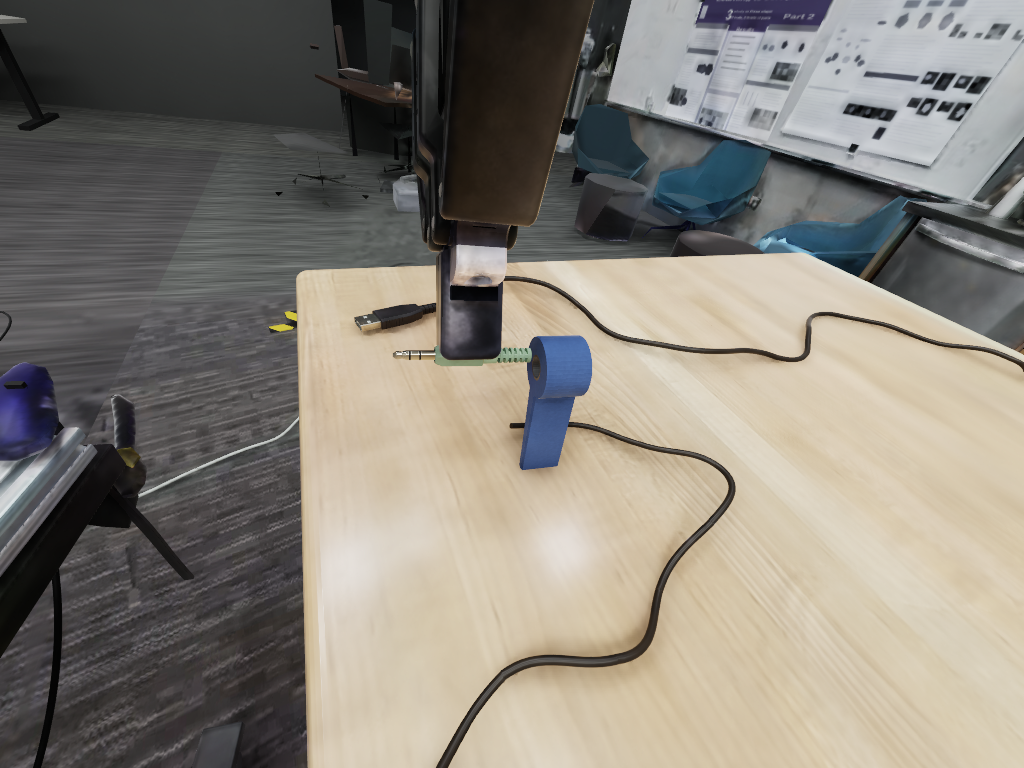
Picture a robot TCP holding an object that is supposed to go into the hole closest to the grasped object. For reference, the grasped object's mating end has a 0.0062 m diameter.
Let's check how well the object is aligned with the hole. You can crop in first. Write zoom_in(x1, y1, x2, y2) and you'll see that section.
zoom_in(480, 320, 580, 420)
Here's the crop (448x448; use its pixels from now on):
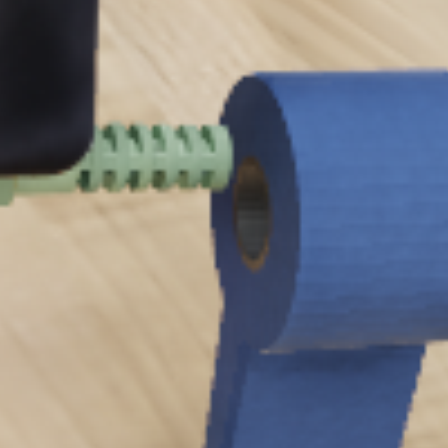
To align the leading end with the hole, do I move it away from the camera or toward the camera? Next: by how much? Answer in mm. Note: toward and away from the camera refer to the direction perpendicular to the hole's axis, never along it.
away, 1.6 mm
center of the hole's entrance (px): [251, 213]
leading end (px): [221, 157]
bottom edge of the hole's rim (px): [253, 260]
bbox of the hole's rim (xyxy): [236, 166, 267, 260]
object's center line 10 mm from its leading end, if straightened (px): [110, 161]
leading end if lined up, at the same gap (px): [217, 214]
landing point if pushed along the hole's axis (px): [255, 156]
